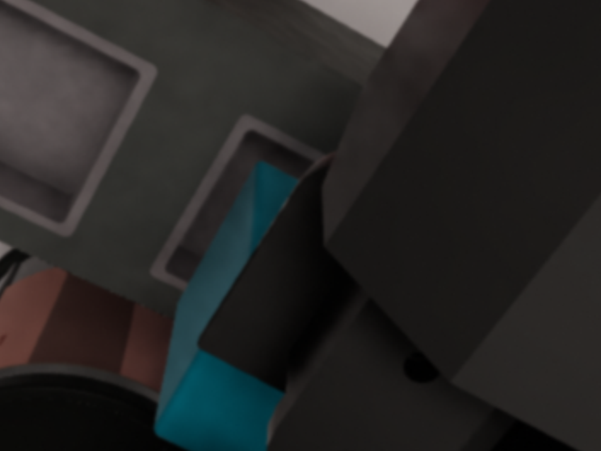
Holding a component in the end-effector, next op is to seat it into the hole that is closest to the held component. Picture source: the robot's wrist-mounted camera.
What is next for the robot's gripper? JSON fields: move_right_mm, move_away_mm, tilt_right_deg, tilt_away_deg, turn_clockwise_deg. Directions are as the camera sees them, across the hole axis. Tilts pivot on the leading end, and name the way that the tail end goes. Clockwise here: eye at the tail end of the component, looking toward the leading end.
{"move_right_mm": -2.1, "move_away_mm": -2.4, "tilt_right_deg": 3, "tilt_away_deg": 6, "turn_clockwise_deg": 2}
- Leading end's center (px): (301, 277)
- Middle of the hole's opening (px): (287, 244)
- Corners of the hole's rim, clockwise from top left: (250, 128), (425, 219), (319, 344), (154, 268)
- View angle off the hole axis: 37°
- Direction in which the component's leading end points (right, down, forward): [0.09, -0.36, 0.93]
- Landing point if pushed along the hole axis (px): (297, 251)
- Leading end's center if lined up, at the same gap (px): (290, 269)
